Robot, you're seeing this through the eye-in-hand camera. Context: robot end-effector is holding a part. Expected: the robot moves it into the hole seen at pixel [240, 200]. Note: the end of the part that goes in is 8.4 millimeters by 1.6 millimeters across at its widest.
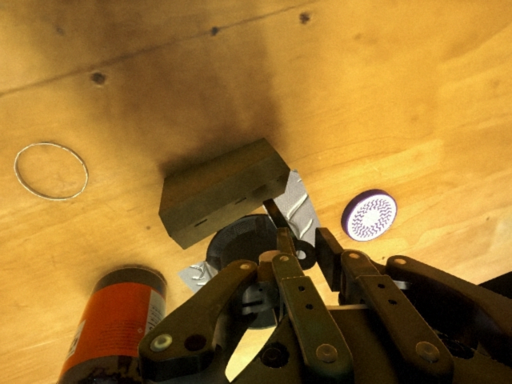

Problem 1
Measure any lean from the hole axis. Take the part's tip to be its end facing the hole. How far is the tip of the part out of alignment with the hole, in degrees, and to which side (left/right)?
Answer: 3 degrees, right
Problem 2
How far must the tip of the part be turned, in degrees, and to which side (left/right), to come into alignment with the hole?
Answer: 3 degrees, left
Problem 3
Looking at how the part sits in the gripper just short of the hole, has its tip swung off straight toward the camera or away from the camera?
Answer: Its tip has swung 12° away from the camera.
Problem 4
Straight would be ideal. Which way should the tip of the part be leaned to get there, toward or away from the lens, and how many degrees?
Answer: Toward the lens, 12°
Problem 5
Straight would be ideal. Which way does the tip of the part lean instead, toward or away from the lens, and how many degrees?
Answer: Away from the lens, 12°
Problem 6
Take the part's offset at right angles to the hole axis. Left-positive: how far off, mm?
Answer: -17 mm
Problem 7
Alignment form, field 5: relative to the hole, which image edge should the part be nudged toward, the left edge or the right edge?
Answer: Left edge
